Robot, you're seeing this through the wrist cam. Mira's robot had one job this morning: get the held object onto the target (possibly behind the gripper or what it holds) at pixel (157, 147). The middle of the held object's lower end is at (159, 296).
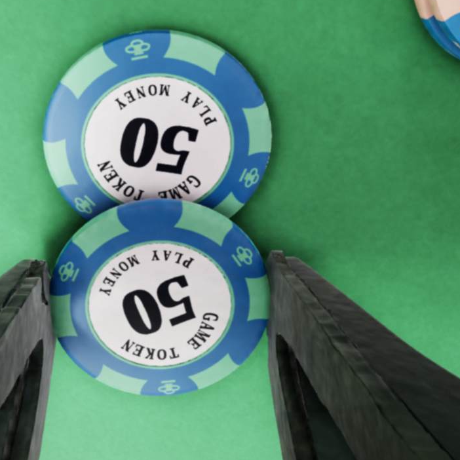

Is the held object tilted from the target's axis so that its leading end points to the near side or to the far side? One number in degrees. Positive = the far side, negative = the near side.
+6
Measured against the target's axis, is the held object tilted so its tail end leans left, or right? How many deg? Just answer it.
0°
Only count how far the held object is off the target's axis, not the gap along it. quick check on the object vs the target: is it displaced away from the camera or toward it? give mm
away from the camera, 27.2 mm
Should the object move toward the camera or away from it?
toward
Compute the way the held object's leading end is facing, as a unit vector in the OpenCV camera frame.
[-0.02, -0.29, 0.96]
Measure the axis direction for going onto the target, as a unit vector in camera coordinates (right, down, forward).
[-0.02, -0.40, 0.92]
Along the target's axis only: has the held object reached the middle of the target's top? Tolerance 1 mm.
No
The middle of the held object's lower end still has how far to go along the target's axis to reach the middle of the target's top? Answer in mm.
6.0 mm
